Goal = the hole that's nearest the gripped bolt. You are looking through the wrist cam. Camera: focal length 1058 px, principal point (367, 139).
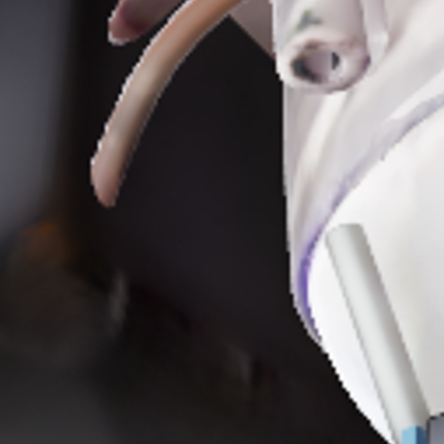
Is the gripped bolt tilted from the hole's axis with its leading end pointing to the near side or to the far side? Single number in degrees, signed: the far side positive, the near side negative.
-17
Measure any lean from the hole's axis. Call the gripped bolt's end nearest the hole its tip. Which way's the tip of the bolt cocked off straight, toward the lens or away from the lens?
Toward
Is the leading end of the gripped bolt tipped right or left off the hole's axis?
left
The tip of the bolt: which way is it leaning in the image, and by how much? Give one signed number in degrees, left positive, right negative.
14°
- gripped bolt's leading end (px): (341, 228)
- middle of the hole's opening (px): (324, 66)
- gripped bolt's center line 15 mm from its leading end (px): (376, 327)
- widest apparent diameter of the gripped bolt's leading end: 41 px
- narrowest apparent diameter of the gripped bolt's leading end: 11 px
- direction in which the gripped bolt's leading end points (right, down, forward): [-0.33, -0.89, 0.33]
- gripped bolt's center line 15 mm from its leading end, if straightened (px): (349, 323)
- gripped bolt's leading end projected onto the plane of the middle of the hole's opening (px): (327, 68)
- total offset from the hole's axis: 0.8 mm
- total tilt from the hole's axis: 22°
